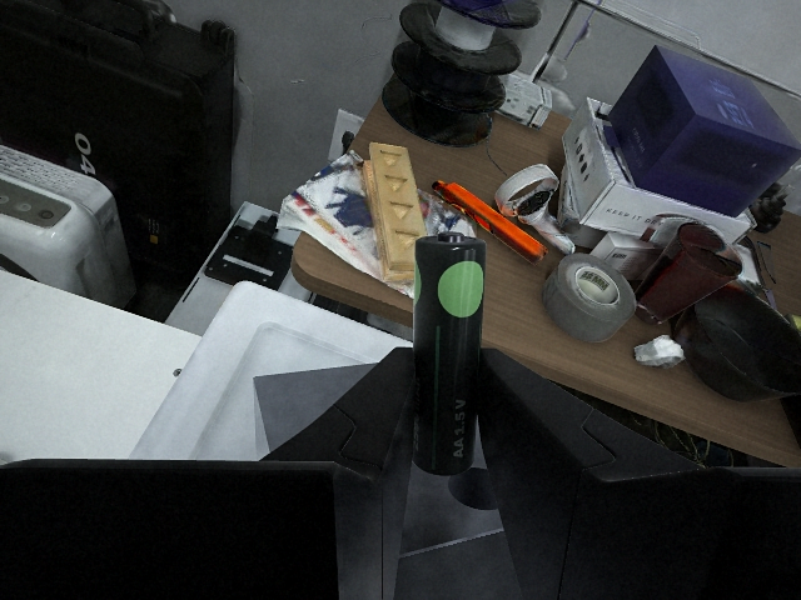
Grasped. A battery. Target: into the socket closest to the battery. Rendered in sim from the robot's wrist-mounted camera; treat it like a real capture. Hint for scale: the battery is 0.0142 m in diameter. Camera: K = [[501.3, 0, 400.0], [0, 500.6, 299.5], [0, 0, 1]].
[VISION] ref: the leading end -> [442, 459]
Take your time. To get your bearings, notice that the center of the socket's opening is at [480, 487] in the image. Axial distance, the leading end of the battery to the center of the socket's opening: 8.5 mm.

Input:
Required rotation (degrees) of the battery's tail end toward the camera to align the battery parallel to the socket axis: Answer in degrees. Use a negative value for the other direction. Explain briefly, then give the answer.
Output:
If it were straight, the battery would be seen about 55° from end-on
It's seen about 57° from end-on
Its tail end leans 57 - 55 = 2° away from the camera, so its leading end points toward the camera
So: 2

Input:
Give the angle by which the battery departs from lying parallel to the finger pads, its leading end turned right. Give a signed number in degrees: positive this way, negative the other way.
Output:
0

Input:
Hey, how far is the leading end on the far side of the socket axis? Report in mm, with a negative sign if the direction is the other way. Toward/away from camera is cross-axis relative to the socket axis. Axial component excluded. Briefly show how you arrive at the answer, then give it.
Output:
Leading end at [442, 459], socket at [480, 487]
Gap along the axis ≈ 8.5 mm
Pushed straight in, it lands at [439, 490]
Its miss has a component of 9.6 px toward the camera
Scale that way ≈ 2.81 px/mm
Offset = 9.6 / 2.81 = 3.4 mm
So: -3.4

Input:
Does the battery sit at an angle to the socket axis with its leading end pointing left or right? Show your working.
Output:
Leading end at [442, 459]
50 mm back along its center line: [450, 236]
If it were straight, that would be at [462, 238]
The difference has a component of 12.0 px left
At about 5.13 px/mm, that's 12.0 / 5.13 = 2.3 mm
Its tail end leans asin(2.3 / 50) = 3° that way, so its leading end points right
So: right

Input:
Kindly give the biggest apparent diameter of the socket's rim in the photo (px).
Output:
66

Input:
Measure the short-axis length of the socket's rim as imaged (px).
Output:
41

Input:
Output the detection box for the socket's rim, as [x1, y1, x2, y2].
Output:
[448, 467, 512, 510]

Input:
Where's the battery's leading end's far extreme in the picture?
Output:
[445, 442]

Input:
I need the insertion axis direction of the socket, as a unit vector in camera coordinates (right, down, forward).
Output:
[-0.05, 0.95, 0.30]

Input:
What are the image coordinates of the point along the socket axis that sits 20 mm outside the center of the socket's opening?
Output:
[489, 411]

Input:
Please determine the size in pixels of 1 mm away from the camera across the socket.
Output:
2.8

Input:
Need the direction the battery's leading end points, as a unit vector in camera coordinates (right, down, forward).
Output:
[-0.01, 0.96, 0.26]

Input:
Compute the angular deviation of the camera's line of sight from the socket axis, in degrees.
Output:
53
